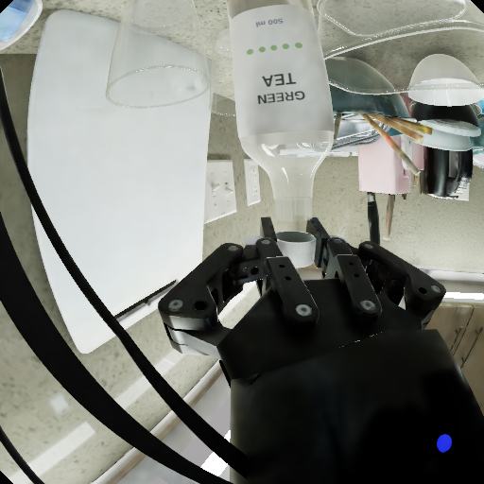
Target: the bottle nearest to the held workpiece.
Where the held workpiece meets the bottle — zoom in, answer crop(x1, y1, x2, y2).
crop(250, 190, 350, 290)
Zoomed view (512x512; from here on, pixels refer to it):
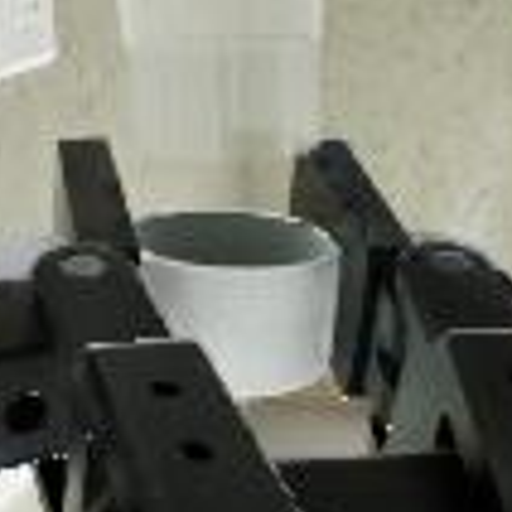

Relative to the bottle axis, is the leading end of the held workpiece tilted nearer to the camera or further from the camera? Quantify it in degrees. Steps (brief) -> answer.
Leading end at (227, 237)
10 mm back along its center line: (222, 308)
If it were straight, that would be at (228, 309)
The difference has a component of 0.0 px further from the camera
At about 2.51 px/mm, that's 0.0 / 2.51 = 0.0 mm
Its rear end leans asin(0.0 / 10) = 0° that way
Answer: 0°

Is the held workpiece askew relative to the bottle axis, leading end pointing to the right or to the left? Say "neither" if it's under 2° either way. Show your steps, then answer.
Leading end at (227, 237)
10 mm back along its center line: (222, 308)
If it were straight, that would be at (228, 309)
The difference has a component of 5.5 px to the left
At about 7.41 px/mm, that's 5.5 / 7.41 = 0.7 mm
Its rear end leans asin(0.7 / 10) = 4° that way, so its leading end points to the right
Answer: Right

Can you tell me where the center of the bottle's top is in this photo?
(226, 144)

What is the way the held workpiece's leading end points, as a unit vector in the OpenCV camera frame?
[-0.01, -0.95, -0.31]

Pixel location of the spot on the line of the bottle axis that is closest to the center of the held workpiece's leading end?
(228, 223)

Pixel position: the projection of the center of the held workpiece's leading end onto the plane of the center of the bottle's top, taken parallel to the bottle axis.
(225, 154)
